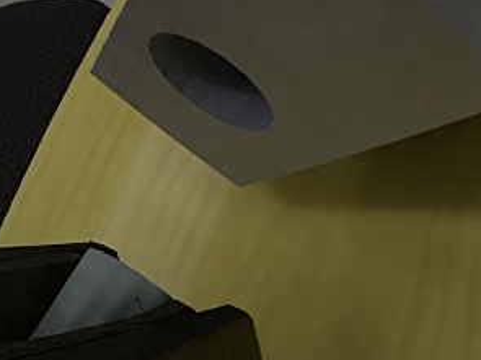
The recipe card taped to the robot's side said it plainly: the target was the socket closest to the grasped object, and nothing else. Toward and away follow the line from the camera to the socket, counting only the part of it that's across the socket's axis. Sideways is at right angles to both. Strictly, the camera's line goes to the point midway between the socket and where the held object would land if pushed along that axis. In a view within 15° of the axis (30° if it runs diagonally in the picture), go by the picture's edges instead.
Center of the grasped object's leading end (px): (153, 295)
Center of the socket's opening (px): (209, 84)
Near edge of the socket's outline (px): (223, 57)
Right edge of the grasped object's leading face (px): (218, 341)
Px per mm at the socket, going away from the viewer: 2.7

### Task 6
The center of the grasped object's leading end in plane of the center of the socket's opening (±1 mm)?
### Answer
No
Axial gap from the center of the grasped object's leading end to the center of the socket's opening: 29 mm
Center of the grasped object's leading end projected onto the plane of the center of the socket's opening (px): (277, 98)

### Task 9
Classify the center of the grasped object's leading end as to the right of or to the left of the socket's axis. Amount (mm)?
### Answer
Right, 8 mm

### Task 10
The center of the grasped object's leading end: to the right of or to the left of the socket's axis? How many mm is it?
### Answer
Right, 8 mm

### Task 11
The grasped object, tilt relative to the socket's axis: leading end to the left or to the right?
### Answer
Right

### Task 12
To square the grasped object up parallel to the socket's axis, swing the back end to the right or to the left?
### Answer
Right

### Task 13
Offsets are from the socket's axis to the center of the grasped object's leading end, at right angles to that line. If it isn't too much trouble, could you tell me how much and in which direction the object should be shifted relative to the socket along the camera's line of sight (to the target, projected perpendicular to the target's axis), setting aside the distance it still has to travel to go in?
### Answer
9 mm away from the camera

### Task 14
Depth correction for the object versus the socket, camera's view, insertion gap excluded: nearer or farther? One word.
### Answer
farther

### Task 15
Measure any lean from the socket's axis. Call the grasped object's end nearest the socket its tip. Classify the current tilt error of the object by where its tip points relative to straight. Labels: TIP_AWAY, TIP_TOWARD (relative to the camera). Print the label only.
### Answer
TIP_AWAY
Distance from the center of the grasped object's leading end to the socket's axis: 13 mm
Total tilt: 6 degrees
